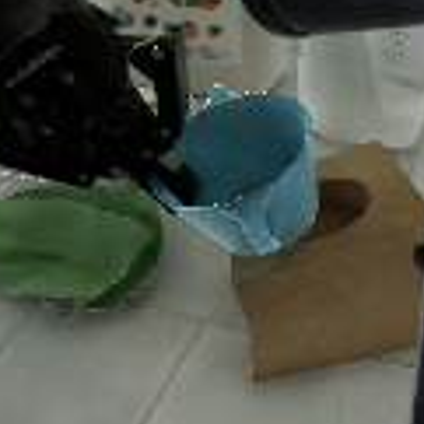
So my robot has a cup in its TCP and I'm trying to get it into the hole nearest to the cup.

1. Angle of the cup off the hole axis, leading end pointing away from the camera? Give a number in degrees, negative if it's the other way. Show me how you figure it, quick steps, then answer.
If it were straight, the cup would be seen about 63° from end-on
It's seen about 46° from end-on
Its rear end leans 63 - 46 = 17° closer to the camera, so its leading end points farther from the camera
So: 17

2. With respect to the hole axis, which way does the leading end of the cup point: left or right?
Right
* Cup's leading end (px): [269, 215]
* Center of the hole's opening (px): [314, 208]
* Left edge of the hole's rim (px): [256, 229]
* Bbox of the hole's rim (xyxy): [256, 178, 371, 243]
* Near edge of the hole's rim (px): [326, 236]
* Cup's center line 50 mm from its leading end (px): [239, 163]

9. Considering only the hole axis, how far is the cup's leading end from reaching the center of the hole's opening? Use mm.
Can't tell exactly from this far: about 0 to 31 mm. A closer look would settle it.
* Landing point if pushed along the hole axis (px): [274, 227]
